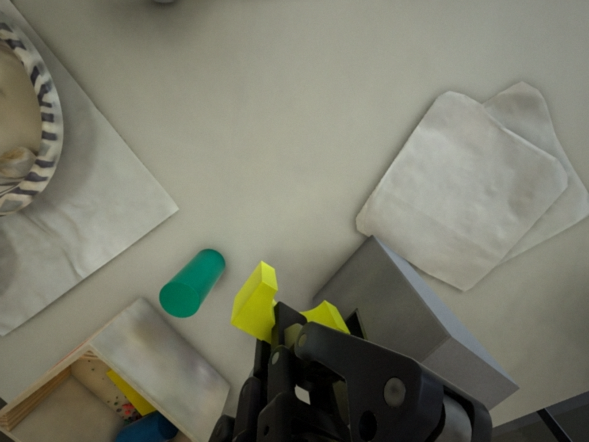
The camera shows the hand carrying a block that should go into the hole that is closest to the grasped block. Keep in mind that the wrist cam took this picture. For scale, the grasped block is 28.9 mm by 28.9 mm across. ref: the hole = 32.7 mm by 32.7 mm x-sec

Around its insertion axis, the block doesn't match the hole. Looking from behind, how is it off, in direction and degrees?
Counter-clockwise by 9°
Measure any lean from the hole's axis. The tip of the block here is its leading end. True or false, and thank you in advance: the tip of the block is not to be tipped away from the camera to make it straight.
True
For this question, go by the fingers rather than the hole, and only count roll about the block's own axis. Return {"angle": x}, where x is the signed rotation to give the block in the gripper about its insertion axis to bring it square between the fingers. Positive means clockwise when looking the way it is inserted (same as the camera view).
{"angle": 8}
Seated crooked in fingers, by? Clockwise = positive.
-8°
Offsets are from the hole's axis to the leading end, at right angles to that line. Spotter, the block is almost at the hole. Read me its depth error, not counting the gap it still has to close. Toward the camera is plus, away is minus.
-8.0 mm
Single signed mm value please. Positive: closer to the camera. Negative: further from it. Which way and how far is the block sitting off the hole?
-8.0
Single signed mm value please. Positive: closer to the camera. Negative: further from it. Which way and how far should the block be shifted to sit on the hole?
8.0
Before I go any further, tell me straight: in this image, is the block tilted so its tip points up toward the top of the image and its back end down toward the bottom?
Yes
